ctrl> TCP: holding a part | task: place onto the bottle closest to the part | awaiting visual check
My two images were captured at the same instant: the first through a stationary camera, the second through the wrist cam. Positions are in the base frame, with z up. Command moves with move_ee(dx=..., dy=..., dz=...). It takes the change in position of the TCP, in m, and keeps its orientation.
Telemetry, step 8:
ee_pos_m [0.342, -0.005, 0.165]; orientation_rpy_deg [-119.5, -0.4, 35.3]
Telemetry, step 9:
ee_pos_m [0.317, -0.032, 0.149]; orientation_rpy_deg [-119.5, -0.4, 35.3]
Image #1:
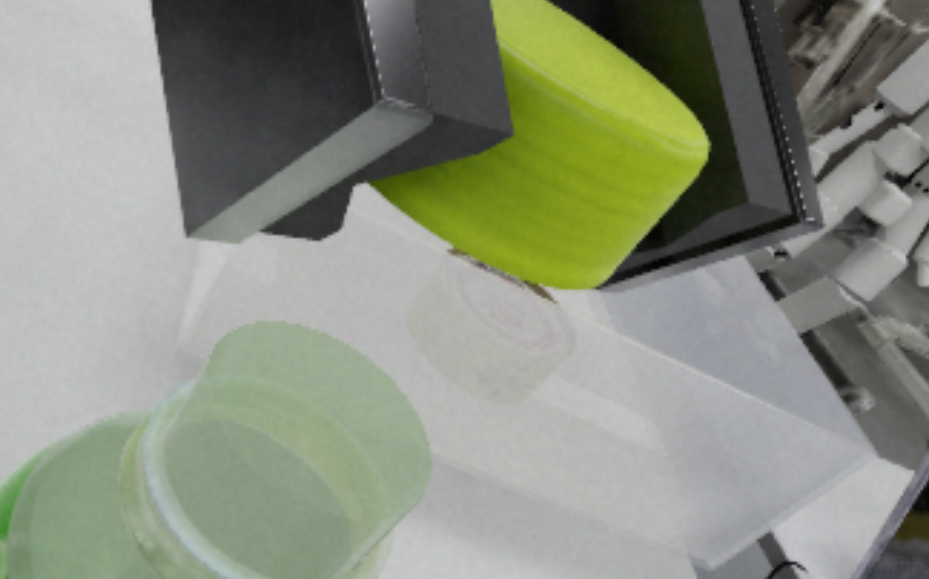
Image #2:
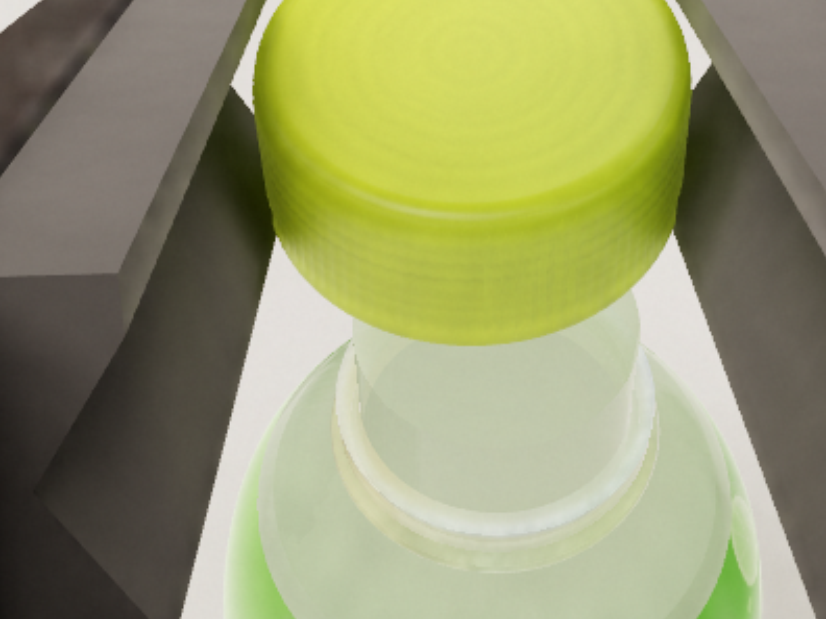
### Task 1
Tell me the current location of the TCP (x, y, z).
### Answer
[0.317, -0.032, 0.149]
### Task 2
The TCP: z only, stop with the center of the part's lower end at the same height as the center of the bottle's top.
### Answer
move_ee(dx=0.000, dy=0.000, dz=-0.027)
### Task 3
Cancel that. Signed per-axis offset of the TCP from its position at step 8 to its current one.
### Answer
[-0.025, -0.027, -0.016]
